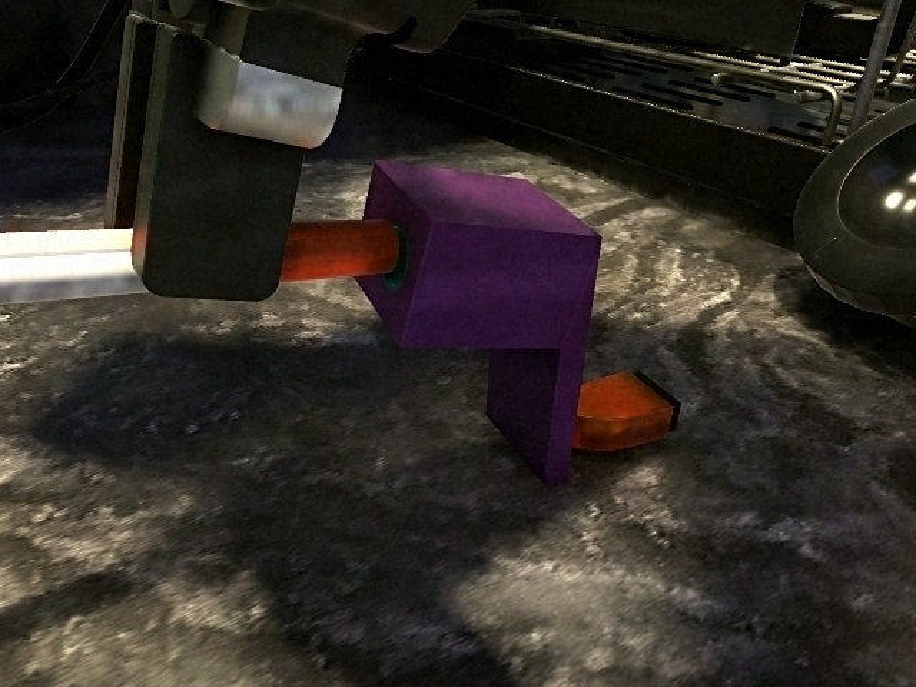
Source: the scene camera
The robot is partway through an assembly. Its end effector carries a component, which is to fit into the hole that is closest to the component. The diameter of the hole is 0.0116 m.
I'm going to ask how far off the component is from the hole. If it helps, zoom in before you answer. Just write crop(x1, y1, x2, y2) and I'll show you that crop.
crop(220, 140, 440, 360)
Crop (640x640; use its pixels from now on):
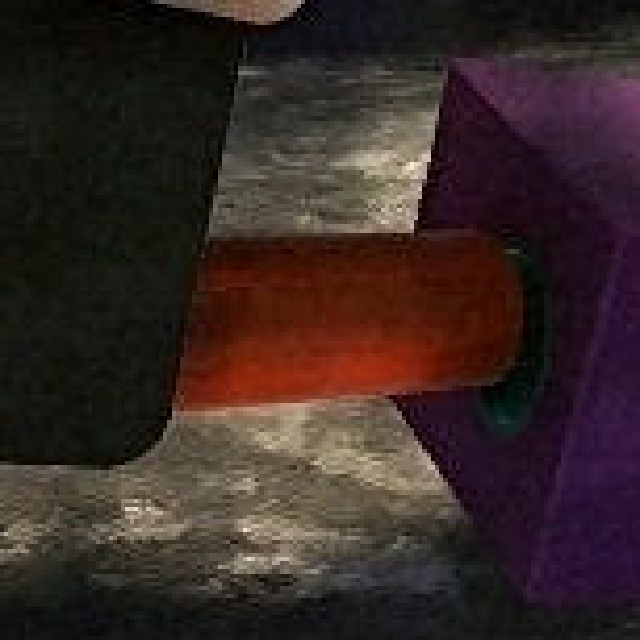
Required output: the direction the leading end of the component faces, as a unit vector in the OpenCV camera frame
[0.80, -0.13, 0.59]
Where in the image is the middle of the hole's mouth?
(508, 336)
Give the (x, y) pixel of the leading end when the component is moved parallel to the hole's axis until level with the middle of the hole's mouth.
(511, 309)
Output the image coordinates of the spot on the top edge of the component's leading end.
(480, 230)
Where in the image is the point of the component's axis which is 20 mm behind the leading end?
(200, 324)
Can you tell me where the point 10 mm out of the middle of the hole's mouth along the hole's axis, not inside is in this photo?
(364, 327)
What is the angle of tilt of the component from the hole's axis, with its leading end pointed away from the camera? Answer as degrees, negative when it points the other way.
9
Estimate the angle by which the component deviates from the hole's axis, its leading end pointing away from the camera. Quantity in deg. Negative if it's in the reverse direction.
9
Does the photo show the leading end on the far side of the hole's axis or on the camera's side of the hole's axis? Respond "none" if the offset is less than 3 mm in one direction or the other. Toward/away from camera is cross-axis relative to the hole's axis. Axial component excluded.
none
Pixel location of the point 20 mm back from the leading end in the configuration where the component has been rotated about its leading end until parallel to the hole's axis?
(181, 286)
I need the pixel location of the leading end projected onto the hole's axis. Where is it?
(480, 334)
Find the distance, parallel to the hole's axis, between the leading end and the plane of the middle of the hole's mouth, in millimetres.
2 mm
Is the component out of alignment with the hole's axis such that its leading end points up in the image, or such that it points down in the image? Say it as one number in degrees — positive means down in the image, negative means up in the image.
-6
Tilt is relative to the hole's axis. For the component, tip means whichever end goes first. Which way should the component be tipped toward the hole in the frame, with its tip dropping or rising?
dropping
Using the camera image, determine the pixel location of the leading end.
(483, 307)
